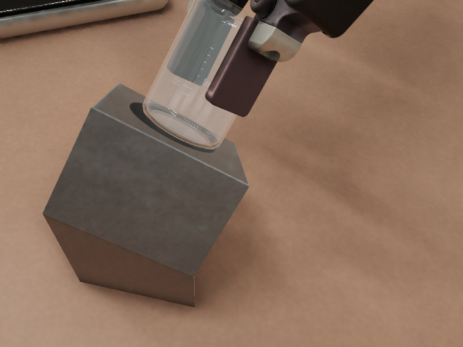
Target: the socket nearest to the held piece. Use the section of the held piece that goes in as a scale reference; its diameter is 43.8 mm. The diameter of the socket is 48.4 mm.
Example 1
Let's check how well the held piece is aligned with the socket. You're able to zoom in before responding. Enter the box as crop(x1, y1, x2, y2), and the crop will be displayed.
crop(80, 0, 340, 260)
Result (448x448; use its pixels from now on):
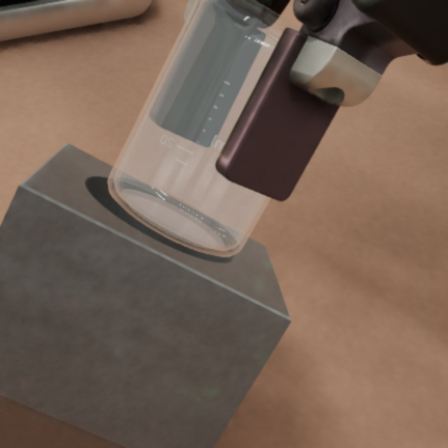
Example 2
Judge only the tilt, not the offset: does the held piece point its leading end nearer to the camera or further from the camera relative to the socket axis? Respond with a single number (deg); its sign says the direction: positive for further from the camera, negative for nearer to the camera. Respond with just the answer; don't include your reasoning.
-1
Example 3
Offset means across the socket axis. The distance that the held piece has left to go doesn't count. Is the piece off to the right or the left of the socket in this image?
The right
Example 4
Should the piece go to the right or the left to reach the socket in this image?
The left
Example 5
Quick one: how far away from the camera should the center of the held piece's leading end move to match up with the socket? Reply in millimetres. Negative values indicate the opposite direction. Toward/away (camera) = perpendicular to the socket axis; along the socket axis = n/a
1.4
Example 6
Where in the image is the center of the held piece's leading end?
[170, 223]
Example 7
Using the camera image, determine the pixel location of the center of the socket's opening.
[162, 218]
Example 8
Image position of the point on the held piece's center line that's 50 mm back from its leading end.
[254, 68]
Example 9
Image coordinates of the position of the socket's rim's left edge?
[87, 177]
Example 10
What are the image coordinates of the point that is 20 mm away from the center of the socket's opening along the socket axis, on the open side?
[193, 158]
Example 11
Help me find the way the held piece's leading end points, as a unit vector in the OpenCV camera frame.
[-0.50, 0.83, 0.25]
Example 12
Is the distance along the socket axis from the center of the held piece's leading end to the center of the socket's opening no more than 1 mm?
Yes
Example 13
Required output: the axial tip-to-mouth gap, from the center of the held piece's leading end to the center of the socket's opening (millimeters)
0.3 mm
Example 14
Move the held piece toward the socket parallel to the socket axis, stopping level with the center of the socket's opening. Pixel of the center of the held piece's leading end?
[170, 224]
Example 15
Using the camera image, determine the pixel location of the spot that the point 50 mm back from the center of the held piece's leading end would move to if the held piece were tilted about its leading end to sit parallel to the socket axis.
[254, 67]
